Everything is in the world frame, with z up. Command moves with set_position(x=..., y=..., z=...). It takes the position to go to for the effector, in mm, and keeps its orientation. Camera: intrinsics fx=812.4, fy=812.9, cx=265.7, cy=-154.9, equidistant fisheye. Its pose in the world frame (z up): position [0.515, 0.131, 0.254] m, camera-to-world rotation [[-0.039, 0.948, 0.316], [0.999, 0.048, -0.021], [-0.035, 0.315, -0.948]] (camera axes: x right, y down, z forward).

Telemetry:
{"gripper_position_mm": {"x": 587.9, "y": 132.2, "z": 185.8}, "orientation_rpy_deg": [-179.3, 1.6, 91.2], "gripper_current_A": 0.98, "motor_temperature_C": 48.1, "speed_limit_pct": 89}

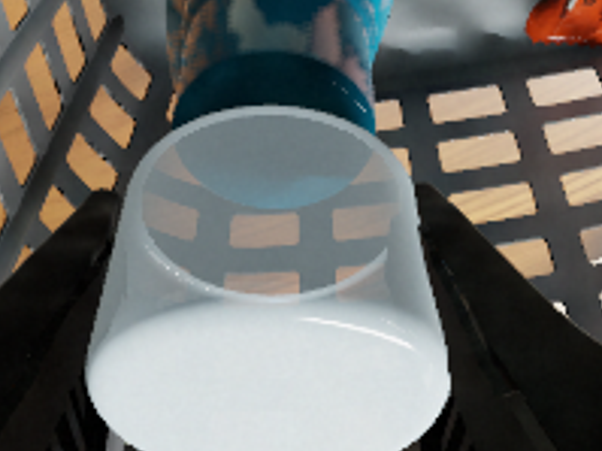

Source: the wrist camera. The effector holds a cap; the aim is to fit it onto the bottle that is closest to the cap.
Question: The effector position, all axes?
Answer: {"x": 587.9, "y": 132.2, "z": 185.8}
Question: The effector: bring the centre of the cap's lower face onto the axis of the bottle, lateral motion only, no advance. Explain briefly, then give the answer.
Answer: Now at {"x": 587.9, "y": 132.2, "z": 185.8}
Move by {"x": -1.5, "y": -0.1, "z": 0.0}
x: 587.9 - 1.5 = 586.4
y: 132.2 - 0.1 = 132.1
z: 185.8 + 0.0 = 185.8
Final answer: set_position(x=586.4, y=132.1, z=185.8)
